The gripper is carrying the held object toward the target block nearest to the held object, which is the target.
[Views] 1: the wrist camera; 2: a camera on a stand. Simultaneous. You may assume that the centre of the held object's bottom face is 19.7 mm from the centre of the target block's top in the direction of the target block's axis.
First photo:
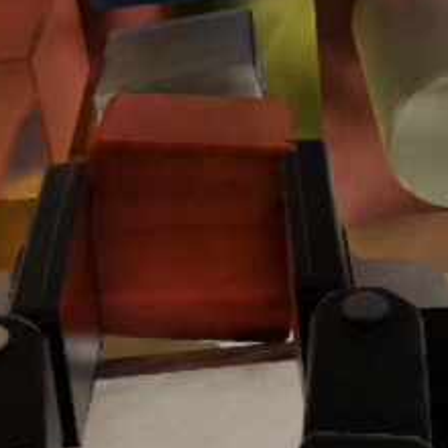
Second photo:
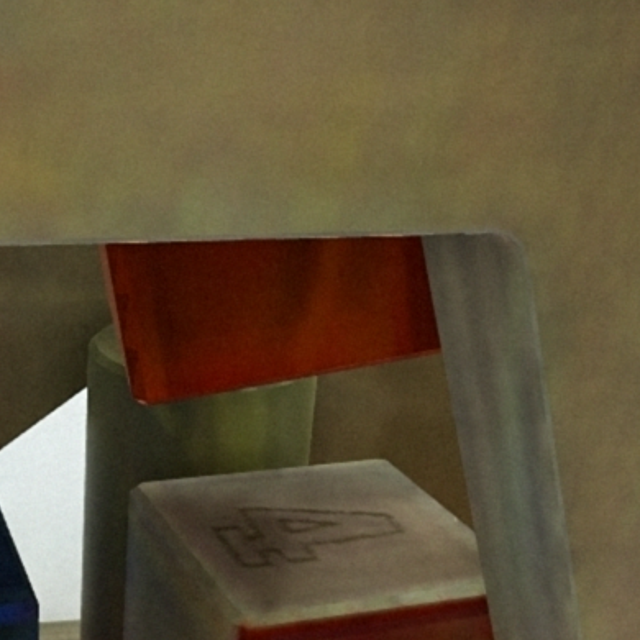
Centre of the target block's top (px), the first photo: (182, 124)
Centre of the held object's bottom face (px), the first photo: (197, 180)
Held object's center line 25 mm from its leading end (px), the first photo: (192, 236)
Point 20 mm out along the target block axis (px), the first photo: (179, 181)
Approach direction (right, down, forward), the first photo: [0.01, -0.40, 0.92]
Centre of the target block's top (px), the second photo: (268, 534)
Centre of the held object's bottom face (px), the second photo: (279, 321)
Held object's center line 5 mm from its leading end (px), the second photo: (273, 268)
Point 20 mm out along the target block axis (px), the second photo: (286, 328)
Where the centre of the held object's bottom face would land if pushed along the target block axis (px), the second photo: (262, 520)
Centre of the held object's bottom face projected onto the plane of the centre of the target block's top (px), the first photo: (199, 124)
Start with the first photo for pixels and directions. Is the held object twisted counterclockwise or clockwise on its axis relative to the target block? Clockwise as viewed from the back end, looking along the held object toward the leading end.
Clockwise
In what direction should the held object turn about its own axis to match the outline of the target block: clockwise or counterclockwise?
Counterclockwise
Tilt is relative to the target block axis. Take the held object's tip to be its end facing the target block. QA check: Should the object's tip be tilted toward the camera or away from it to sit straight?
The tip should be tilted 12° toward the camera.
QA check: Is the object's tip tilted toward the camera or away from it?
The tip is tilted 12° away from the camera.
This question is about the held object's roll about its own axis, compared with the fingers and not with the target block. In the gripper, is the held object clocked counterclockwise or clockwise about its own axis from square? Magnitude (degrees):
Clockwise, 7°
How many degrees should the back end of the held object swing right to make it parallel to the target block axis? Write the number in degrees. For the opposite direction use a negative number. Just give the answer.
1
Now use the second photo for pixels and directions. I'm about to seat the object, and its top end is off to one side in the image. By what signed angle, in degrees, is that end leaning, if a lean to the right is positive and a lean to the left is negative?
-11°
